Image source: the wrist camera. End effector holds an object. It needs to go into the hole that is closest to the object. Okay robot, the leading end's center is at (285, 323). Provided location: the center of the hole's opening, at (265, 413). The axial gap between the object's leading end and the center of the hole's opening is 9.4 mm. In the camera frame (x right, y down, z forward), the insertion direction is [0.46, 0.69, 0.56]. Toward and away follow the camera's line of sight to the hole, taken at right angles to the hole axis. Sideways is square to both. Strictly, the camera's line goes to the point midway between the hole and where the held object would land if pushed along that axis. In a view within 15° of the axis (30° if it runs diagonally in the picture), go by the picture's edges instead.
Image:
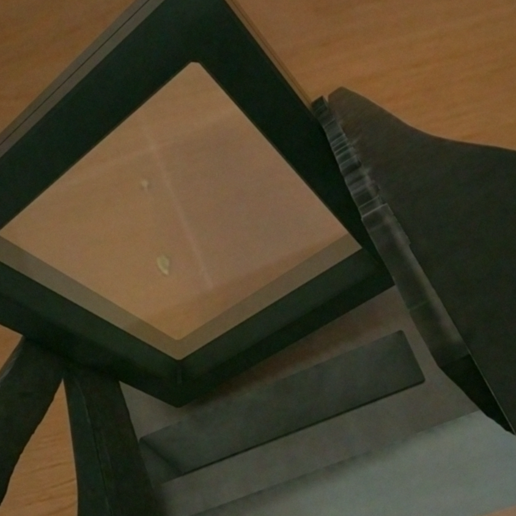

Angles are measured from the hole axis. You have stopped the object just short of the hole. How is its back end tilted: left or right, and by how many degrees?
Left, 13°
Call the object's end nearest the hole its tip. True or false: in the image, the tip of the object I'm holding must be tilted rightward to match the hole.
False
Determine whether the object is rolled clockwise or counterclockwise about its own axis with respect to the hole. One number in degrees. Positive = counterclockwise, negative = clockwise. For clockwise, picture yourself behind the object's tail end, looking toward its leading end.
-1
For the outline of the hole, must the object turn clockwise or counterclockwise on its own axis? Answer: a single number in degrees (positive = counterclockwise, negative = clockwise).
1
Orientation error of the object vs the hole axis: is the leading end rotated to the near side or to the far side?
far side
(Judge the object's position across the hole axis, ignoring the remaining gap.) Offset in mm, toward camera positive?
-9.4 mm
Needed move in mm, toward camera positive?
9.4 mm
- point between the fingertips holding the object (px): (188, 234)
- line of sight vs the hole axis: 42°
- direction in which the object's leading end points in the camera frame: [0.60, 0.51, 0.62]
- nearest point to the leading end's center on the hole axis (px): (246, 390)
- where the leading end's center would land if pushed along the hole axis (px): (301, 347)
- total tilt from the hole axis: 13°
